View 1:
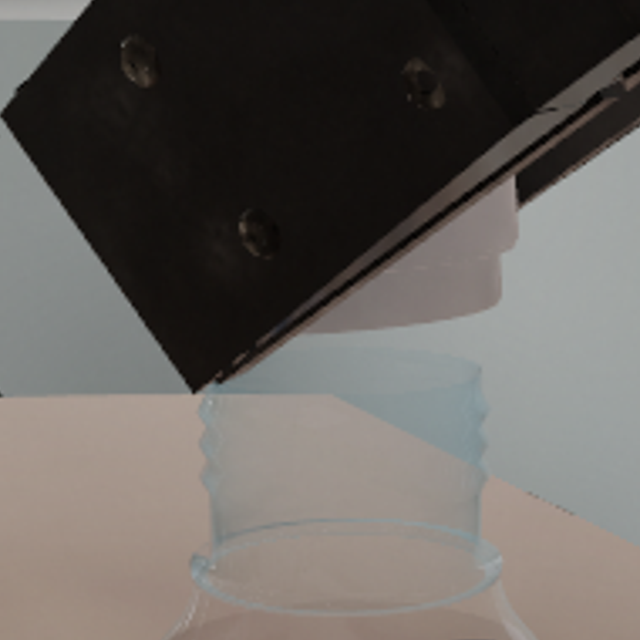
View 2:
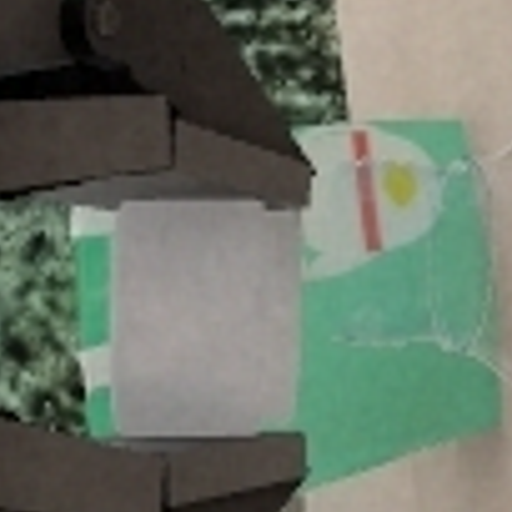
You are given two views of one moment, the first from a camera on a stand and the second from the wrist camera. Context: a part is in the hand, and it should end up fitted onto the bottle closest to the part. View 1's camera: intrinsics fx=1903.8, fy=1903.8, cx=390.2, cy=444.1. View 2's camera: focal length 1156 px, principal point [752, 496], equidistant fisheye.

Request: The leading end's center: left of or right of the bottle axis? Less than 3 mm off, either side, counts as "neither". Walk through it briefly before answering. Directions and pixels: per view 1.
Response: Leading end at [332, 311], bottle at [344, 393]
Gap along the axis ≈ 8.9 mm
Pushed straight on, it lands at [333, 413]
Its miss has a component of 11.1 px left
Scale that way ≈ 11.24 px/mm
Offset = 11.1 / 11.24 = 1.0 mm
Answer: neither
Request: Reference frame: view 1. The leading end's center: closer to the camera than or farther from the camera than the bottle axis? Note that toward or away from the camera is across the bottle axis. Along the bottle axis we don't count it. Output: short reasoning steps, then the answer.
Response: View 1: leading end at [332, 311], bottle at [344, 393]
View 2: leading end at [290, 317], bottle at [350, 252]
Let g be the gap along the axis, d the offset away from view 1's camera, and s the offset to the right in view 1
s ≈ -1.0 mm
In view 1 it looks 7.0 mm out along the axis: 0.98 g + 0.18 d = 7.0
In view 2 it looks 9.1 mm across the axis (down is positive): -0.91 d - 0.41 s = 9.1
Solving: g = 8.9 mm, d = -9.5 mm
Answer: Closer
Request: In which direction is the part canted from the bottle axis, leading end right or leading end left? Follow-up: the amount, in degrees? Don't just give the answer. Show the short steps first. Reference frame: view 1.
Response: Leading end at [332, 311]
10 mm back along its center line: [324, 194]
If it were straight, that would be at [331, 194]
The difference has a component of 6.9 px left
At about 11.84 px/mm, that's 6.9 / 11.84 = 0.6 mm
Its back end leans asin(0.6 / 10) = 3° that way, so its leading end points right
Answer: Right, 3°
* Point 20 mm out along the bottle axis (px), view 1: [342, 173]
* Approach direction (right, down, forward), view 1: [0.01, 0.98, 0.21]
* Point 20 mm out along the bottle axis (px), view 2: [211, 249]
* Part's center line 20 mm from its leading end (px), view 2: [147, 318]
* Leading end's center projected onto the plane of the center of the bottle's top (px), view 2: [352, 317]
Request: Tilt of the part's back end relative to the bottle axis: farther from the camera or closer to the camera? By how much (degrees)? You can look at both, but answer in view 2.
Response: Farther, 4°
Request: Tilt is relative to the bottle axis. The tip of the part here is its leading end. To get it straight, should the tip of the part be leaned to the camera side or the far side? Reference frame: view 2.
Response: Lean it 4° to the far side.
